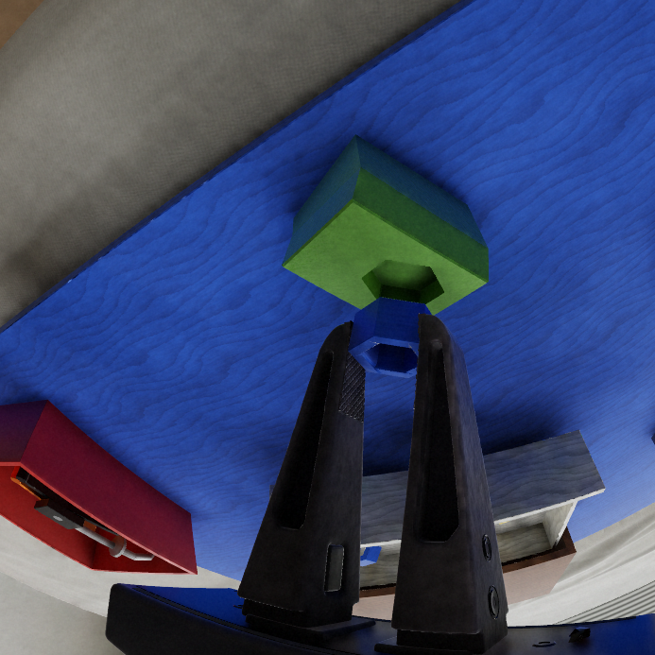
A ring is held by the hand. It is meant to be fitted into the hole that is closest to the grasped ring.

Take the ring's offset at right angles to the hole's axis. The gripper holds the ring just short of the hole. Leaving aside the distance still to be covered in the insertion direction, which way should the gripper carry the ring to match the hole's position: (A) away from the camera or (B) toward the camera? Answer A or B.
A
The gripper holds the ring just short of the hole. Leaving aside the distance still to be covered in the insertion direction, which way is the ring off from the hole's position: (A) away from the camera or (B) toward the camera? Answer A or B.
B
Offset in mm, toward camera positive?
7 mm
